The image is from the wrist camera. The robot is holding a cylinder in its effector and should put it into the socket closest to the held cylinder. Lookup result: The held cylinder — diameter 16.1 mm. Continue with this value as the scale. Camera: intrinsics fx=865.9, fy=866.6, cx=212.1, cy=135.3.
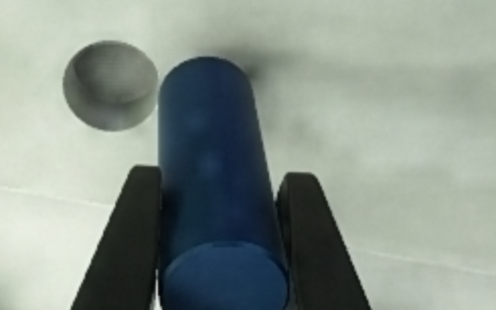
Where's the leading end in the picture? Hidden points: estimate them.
(205, 97)
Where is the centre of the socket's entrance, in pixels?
(112, 87)
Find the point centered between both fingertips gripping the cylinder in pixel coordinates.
(209, 180)
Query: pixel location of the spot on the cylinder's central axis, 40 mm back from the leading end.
(220, 247)
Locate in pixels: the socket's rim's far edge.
(110, 131)
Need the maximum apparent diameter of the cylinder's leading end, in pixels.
95 px
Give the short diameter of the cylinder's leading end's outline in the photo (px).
83 px
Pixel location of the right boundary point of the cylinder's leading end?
(252, 100)
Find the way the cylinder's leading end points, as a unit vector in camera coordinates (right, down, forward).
[-0.05, -0.52, 0.85]
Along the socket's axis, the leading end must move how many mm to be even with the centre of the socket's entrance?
5.8 mm
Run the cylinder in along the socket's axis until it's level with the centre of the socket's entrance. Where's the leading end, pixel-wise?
(204, 85)
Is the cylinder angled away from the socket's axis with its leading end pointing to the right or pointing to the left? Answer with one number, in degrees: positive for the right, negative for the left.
-2
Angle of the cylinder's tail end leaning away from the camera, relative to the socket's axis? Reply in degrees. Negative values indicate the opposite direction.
7
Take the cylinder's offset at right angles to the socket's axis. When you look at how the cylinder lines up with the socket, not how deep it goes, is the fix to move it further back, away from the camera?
Yes
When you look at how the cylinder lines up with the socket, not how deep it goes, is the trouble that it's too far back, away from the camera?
No
